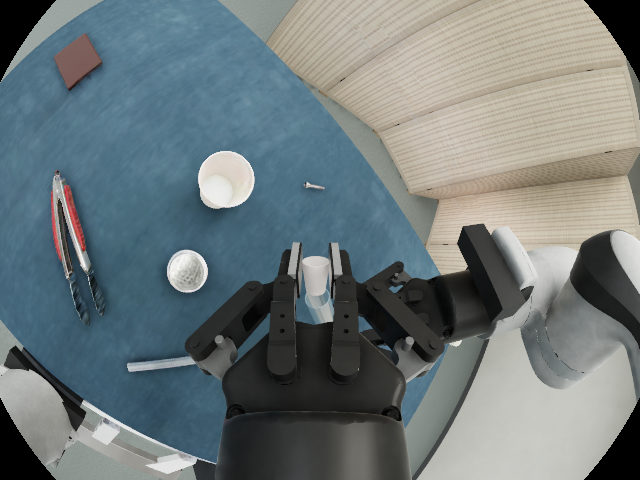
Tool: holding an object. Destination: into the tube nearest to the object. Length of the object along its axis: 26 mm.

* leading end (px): [315, 291]
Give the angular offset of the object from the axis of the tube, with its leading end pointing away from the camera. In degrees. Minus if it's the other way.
-26
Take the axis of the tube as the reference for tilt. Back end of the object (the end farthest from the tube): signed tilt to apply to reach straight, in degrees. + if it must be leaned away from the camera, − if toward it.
-26°
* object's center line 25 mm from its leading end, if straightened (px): [309, 273]
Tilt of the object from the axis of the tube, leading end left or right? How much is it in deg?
left, 17°
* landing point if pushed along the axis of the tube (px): [317, 296]
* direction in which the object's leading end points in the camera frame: [-0.01, 0.95, 0.30]
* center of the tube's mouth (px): [317, 296]
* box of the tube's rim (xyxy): [306, 287, 328, 306]
